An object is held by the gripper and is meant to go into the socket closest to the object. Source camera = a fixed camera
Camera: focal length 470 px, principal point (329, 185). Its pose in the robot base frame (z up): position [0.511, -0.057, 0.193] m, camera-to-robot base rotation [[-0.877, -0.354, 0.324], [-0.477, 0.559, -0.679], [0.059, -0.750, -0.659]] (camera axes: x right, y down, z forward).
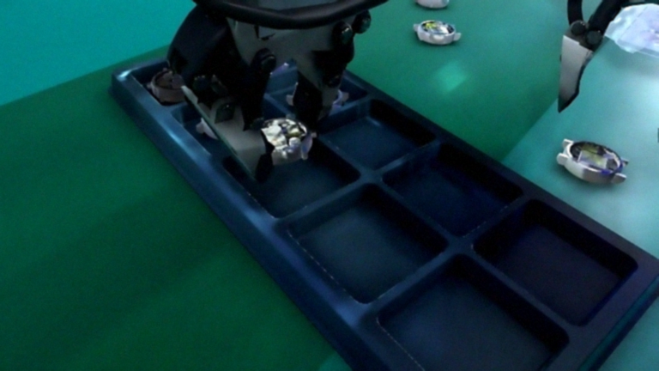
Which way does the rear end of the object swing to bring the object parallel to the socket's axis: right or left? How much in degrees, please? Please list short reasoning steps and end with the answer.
Lower end at (281, 147)
10 mm back along its center line: (279, 133)
If it were straight, that would be at (281, 133)
The difference has a component of 1.8 px left
At about 1.73 px/mm, that's 1.8 / 1.73 = 1.0 mm
Its rear end leans asin(1.0 / 10) = 6° that way, so its lower end points right
So: Right, 6 degrees

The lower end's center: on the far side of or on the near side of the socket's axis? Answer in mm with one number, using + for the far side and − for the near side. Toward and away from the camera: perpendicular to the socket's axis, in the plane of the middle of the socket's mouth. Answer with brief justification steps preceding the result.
Lower end at (281, 147), socket at (290, 168)
Gap along the axis ≈ 8.6 mm
Pushed straight in, it lands at (281, 158)
Its miss has a component of 9.6 px to the far side
Scale that way ≈ 1.04 px/mm
Offset = 9.6 / 1.04 = 9.2 mm
So: +9.2

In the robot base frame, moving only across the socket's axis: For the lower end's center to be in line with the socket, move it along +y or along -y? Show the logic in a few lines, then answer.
Move right ≈ 5.6 mm, along [-0.84, -0.54, 0.00]
Move to the far side ≈ -9.2 mm, along [0.54, -0.84, 0.00]
y: 5.6 × -0.54 + -9.2 × -0.84 = 4.7 mm
So: +y

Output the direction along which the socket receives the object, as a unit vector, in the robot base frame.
[0.00, 0.00, -1.00]

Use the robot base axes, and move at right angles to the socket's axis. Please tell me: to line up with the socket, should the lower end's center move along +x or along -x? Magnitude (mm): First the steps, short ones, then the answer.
Move right ≈ 5.6 mm, along [-0.84, -0.54, 0.00]
Move to the far side ≈ -9.2 mm, along [0.54, -0.84, 0.00]
x: 5.6 × -0.84 + -9.2 × 0.54 = -9.7 mm
So: -x, 9.7 mm

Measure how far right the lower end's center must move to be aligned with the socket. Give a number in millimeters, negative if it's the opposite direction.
+5.6

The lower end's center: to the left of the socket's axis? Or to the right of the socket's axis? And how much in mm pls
Left, 5.6 mm

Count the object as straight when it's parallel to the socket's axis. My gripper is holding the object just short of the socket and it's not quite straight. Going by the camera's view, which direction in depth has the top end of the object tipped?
Away from the camera

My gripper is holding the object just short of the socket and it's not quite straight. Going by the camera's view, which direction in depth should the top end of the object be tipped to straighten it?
Toward the camera

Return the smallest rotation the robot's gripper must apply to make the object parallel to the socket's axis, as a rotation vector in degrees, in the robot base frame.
[2, -6, 0]

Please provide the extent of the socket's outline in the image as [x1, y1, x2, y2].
[217, 127, 364, 221]

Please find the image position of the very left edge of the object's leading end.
(250, 150)

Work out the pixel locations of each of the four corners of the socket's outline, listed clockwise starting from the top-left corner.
(217, 161), (301, 127), (364, 175), (276, 221)

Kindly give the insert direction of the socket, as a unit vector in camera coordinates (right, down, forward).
[-0.06, 0.75, 0.66]

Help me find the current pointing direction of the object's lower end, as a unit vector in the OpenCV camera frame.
[0.05, 0.77, 0.64]

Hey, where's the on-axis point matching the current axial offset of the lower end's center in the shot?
(290, 157)

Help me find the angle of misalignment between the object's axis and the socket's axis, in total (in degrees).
6 degrees
